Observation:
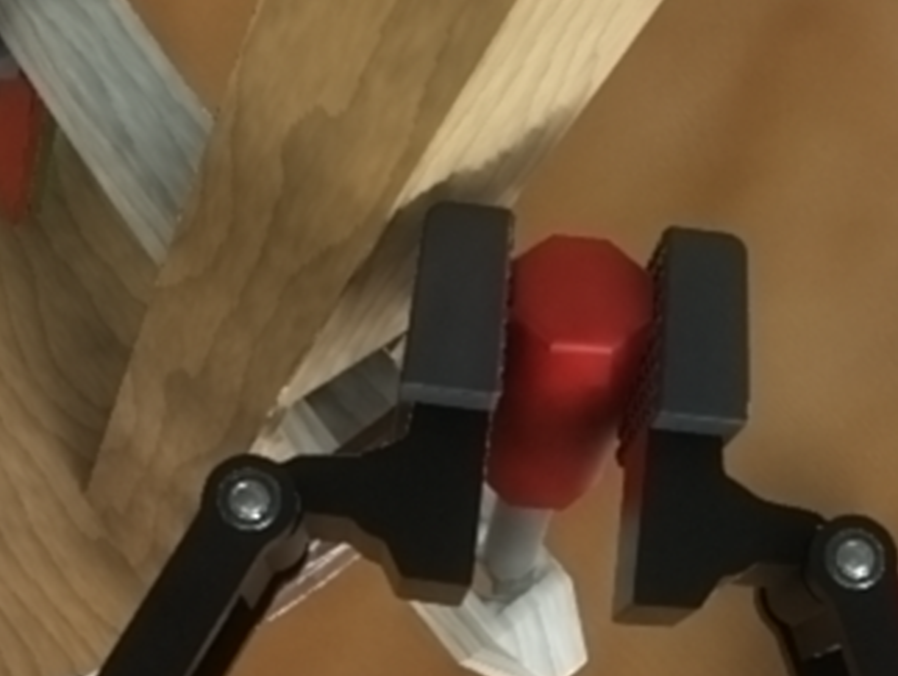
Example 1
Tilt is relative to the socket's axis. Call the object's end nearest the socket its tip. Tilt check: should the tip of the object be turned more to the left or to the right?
left
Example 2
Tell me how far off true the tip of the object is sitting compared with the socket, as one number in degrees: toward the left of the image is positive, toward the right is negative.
-13.5°
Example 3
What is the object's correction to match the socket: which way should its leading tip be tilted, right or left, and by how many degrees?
Left, 13.5 degrees
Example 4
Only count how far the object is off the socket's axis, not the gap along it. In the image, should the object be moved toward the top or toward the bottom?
Top
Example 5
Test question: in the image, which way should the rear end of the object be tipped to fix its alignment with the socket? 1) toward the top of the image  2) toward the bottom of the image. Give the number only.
2
